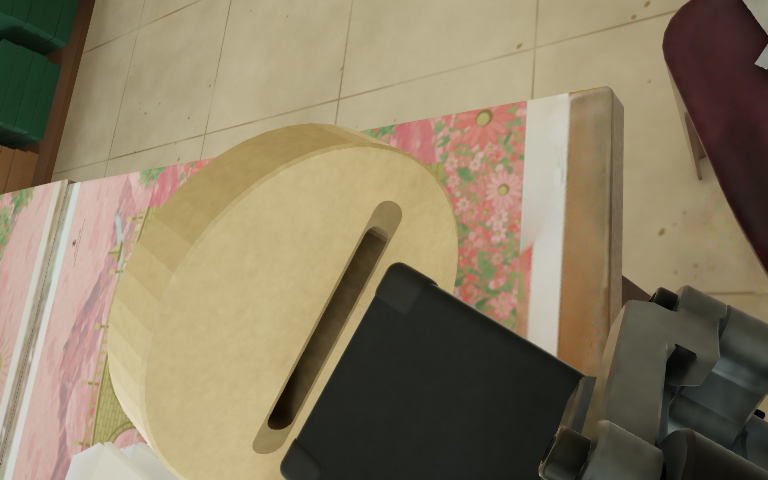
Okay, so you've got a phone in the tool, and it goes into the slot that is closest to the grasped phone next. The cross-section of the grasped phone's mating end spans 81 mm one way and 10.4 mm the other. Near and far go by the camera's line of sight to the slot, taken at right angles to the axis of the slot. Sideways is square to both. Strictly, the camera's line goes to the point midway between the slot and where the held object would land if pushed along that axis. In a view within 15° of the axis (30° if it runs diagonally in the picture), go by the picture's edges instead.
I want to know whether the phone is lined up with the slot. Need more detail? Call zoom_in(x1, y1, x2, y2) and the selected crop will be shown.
zoom_in(180, 100, 560, 480)
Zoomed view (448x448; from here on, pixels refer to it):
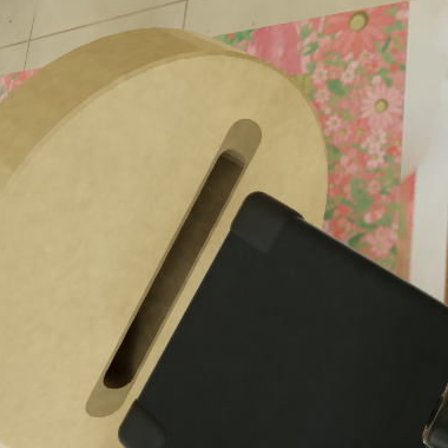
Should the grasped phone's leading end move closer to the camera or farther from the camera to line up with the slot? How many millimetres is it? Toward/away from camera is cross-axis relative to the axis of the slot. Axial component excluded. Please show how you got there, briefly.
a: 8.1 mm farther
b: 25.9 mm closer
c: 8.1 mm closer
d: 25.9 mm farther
Leading end at (186, 313), slot at (174, 270)
Gap along the axis ≈ 19.7 mm
Pushed straight in, it lands at (145, 279)
Its miss has a component of 17.2 px closer to the camera
Scale that way ≈ 2.13 px/mm
Offset = 17.2 / 2.13 = 8.1 mm
So: a
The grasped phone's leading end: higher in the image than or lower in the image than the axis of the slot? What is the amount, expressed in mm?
Lower, 7.5 mm
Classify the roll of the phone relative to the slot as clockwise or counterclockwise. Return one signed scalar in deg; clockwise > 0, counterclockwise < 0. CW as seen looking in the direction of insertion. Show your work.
Across its leading end, its midline runs from (120, 433) to (253, 191)
Matched to the slot, that would run from (122, 433) to (251, 190)
So it's rolled about 1° clockwise
So: 1
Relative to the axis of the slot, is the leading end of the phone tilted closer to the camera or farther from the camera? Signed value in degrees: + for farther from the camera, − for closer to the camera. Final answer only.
0
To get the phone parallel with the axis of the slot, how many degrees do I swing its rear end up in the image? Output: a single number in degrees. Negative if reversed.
0
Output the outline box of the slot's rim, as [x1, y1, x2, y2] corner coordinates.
[97, 144, 249, 389]
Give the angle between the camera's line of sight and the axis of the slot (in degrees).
50 deg
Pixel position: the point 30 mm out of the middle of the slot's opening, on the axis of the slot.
(239, 320)
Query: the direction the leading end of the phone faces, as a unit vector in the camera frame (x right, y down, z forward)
[-0.67, -0.38, 0.64]
